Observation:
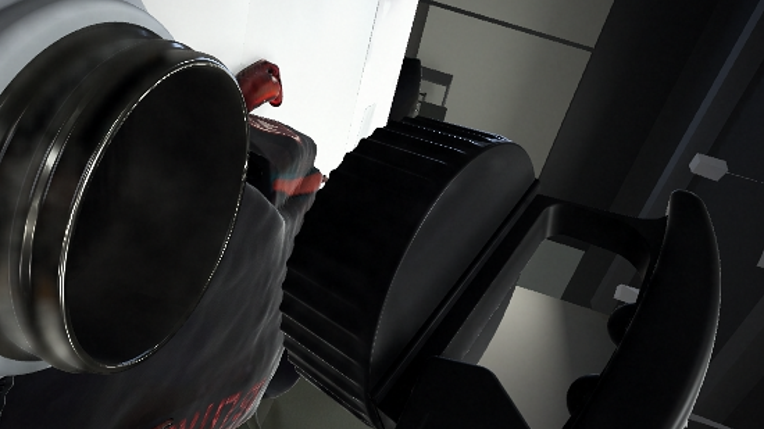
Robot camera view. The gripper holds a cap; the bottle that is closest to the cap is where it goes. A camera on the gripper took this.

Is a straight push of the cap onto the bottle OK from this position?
No. Swing the cap's back end 7° toward the top of the picture and 27° to the far side, pivoting on its leading end. Move the cap 5 mm toward the bottom of the picture and 34 mm to the near side. Then slide it straight on.
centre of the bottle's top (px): (180, 217)
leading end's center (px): (385, 253)
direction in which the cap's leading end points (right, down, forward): [-0.80, -0.33, 0.50]
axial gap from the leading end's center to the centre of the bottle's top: 35 mm
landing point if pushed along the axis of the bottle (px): (248, 211)
